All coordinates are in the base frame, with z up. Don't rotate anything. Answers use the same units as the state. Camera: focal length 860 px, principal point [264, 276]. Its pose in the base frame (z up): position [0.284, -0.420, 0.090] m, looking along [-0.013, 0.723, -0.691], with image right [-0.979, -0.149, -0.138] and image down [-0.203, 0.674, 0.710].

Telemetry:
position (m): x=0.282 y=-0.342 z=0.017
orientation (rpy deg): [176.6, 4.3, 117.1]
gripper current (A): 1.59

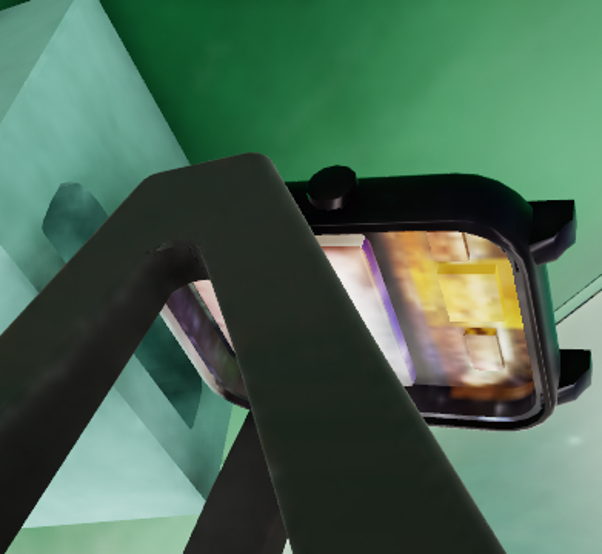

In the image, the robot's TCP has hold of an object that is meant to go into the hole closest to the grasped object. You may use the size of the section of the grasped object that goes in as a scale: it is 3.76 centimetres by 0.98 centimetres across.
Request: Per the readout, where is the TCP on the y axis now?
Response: -0.342 m
